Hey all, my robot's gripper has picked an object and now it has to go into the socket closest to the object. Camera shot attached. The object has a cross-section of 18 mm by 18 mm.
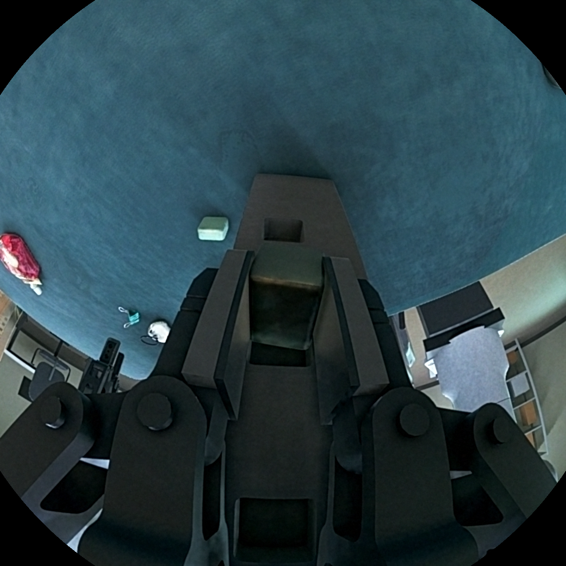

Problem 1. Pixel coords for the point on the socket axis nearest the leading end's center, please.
(282, 324)
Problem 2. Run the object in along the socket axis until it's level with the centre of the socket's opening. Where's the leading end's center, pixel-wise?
(280, 336)
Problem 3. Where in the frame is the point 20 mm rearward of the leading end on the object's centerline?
(288, 270)
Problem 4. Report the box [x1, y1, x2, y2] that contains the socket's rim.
[245, 309, 313, 367]
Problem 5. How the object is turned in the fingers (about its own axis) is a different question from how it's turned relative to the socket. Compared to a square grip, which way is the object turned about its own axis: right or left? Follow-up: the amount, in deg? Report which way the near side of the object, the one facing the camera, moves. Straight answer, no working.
left, 7°
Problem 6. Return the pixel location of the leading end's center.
(282, 324)
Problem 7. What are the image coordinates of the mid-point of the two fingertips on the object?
(285, 297)
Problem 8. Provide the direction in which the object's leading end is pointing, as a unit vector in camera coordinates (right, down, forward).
[-0.08, 0.80, 0.59]
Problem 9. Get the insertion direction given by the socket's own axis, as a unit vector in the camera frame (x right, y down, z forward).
[-0.08, 0.67, 0.74]
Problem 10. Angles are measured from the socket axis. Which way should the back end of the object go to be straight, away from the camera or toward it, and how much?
Toward the camera, 11 degrees.
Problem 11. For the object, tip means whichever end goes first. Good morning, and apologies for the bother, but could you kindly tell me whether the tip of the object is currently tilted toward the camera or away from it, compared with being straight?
Toward
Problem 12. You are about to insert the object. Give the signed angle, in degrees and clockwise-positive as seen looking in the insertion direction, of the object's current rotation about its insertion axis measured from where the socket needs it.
+8°
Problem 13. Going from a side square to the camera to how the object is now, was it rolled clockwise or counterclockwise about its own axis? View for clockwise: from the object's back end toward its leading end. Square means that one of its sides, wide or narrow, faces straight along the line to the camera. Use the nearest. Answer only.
clockwise
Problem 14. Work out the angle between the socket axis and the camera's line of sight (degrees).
29°
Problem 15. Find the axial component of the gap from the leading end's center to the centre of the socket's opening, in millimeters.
7.7 mm
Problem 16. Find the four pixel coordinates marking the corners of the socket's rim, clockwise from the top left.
(251, 309), (310, 312), (313, 367), (245, 364)
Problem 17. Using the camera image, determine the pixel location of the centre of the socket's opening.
(280, 336)
